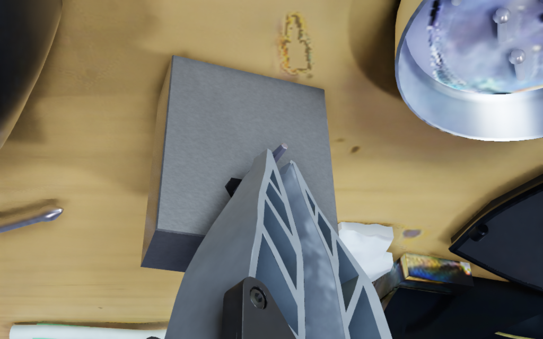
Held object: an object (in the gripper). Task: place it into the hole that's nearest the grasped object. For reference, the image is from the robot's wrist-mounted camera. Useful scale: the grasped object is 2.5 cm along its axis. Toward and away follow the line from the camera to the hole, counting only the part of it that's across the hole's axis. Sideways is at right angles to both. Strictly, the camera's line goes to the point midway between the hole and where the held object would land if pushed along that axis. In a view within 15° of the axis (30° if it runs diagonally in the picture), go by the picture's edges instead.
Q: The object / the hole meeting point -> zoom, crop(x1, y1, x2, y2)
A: crop(180, 120, 300, 240)
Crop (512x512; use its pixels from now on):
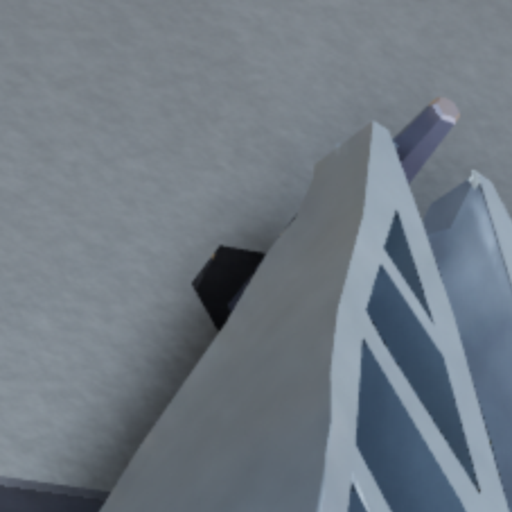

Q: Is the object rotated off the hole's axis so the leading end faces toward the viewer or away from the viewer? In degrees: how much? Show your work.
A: If it were straight, the object would be seen about 36° from end-on
It's seen about 46° from end-on
Its rear end leans 46 - 36 = 10° away from the viewer, so its leading end points toward the viewer
So: toward, 10°

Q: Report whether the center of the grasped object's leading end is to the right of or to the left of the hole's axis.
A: right
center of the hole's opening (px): (247, 292)
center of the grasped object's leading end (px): (269, 324)
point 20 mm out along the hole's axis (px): (336, 134)
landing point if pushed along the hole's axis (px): (259, 341)
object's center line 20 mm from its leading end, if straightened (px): (363, 165)
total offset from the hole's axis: 4.0 mm
